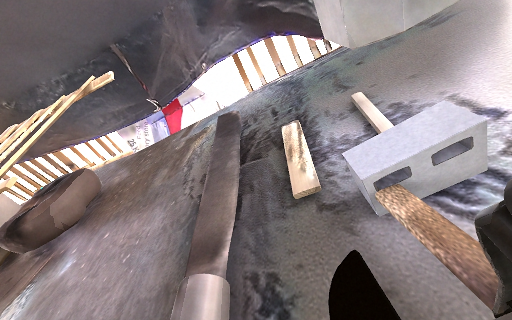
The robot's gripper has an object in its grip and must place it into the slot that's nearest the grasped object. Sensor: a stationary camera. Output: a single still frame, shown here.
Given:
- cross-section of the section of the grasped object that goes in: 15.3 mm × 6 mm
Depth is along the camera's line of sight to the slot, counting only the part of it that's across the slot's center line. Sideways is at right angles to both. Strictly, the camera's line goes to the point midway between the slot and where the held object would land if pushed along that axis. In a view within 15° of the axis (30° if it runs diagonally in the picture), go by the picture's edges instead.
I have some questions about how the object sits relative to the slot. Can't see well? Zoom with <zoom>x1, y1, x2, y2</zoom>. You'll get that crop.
<zoom>350, 140, 500, 290</zoom>
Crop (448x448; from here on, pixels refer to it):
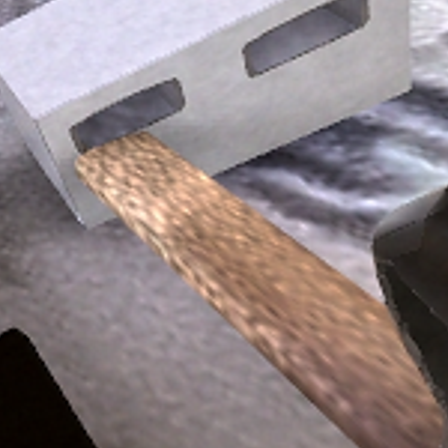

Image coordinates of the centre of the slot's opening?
(126, 116)

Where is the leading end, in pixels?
(111, 153)

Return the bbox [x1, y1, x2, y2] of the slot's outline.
[77, 84, 177, 149]

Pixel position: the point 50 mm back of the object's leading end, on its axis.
(381, 378)

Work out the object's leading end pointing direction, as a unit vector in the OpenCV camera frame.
[-0.16, -0.44, 0.88]

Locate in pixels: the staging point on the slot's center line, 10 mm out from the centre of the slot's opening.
(160, 152)

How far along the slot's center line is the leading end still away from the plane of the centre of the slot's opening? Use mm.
1.6 mm

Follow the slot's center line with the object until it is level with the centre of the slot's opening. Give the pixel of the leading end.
(106, 147)

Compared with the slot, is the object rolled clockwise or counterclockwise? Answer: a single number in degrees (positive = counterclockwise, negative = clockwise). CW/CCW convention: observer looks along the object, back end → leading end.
-14

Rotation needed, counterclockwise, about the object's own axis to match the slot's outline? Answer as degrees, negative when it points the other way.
14

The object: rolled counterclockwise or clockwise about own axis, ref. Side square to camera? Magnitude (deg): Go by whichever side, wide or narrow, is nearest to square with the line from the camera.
clockwise, 31°

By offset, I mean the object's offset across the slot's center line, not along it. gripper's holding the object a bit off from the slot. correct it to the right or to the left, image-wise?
to the right

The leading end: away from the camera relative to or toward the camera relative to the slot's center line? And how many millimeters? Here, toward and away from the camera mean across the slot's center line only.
away, 4.5 mm

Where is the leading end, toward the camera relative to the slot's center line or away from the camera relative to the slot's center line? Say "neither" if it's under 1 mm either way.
away

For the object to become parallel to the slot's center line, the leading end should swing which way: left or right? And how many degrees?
right, 8°

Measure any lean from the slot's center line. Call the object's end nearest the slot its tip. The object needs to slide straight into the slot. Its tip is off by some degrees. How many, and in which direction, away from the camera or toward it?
2 degrees, away from the camera.

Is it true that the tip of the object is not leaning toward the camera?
Yes
